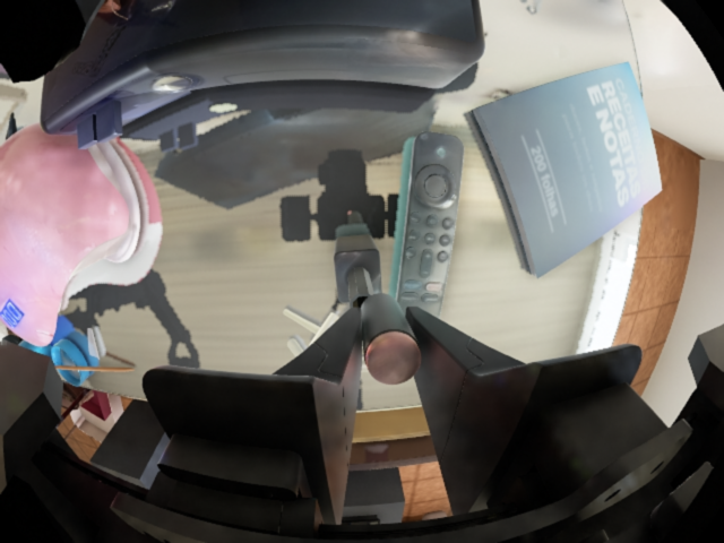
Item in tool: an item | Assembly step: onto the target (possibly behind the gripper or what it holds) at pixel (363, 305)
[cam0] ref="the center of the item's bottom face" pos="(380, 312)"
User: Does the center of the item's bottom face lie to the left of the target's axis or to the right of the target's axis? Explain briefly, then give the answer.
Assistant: Leading end at (380, 312), target at (363, 305)
Gap along the axis ≈ 11.7 mm
Pushed straight on, it lands at (377, 301)
Its miss has a component of 14.7 px right
Scale that way ≈ 2.18 px/mm
Offset = 14.7 / 2.18 = 6.7 mm
Answer: right
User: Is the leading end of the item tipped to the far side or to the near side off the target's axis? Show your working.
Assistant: Leading end at (380, 312)
30 mm back along its center line: (387, 339)
If it were straight, that would be at (391, 352)
The difference has a component of 12.5 px to the near side
At about 2.5 px/mm, that's 12.5 / 2.5 = 5.0 mm
Its back end leans asin(5.0 / 30) = 10° that way, so its leading end points to the far side
Answer: far side
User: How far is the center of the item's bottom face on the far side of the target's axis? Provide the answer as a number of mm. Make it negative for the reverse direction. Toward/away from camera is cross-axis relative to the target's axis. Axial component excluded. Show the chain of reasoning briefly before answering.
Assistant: Leading end at (380, 312), target at (363, 305)
Gap along the axis ≈ 11.7 mm
Pushed straight on, it lands at (377, 301)
Its miss has a component of 1.2 px to the near side
Scale that way ≈ 1.97 px/mm
Offset = 1.2 / 1.97 = 0.6 mm
Answer: -0.6
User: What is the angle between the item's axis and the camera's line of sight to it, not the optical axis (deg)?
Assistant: 18°
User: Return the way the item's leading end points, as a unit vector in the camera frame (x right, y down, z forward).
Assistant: [-0.02, -0.16, 0.99]
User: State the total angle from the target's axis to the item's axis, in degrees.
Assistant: 10°
